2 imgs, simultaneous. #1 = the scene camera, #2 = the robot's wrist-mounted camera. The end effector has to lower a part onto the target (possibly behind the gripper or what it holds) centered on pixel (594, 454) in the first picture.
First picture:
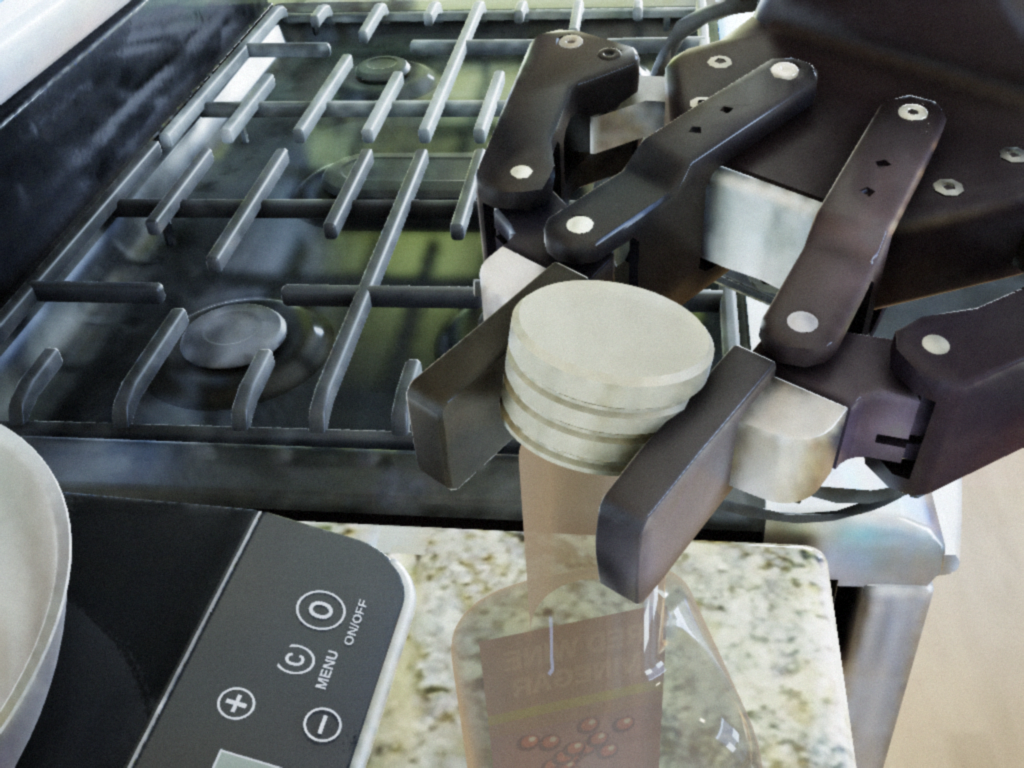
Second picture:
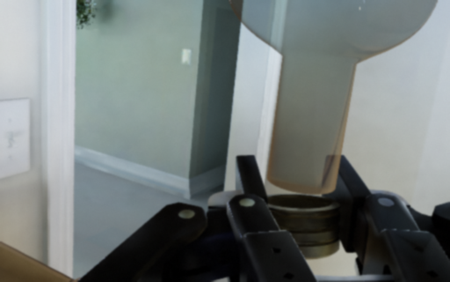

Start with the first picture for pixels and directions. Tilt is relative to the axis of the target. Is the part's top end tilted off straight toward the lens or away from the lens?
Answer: Away from the lens, 6 degrees.
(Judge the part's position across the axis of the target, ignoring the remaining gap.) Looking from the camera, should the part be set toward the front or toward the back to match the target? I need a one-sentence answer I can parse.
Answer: It should be set toward the front.
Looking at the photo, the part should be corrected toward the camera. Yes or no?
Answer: Yes
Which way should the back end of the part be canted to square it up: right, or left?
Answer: It should be canted left.
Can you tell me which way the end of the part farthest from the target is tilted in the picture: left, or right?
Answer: Right
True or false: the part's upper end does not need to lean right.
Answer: true
